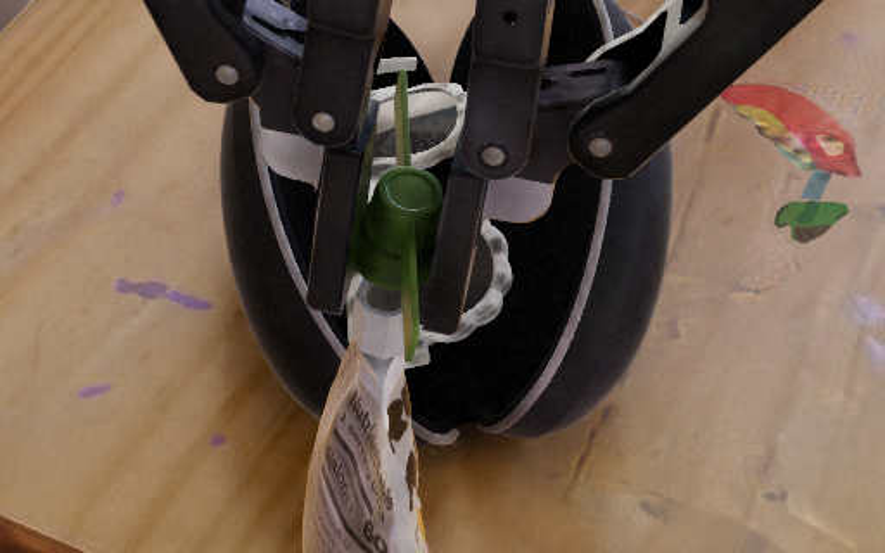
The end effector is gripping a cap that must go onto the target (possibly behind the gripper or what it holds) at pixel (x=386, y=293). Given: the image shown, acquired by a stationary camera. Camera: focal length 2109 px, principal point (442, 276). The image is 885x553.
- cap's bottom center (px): (394, 254)
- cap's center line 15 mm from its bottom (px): (407, 207)
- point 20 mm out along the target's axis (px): (394, 222)
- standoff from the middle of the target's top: 10.8 mm
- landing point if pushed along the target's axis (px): (390, 292)
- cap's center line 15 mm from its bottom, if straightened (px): (400, 199)
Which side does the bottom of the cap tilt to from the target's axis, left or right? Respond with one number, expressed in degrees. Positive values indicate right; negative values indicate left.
-6
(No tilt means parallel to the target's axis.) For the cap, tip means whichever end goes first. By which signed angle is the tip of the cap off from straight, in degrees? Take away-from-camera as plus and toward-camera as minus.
+7°
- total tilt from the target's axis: 9 deg
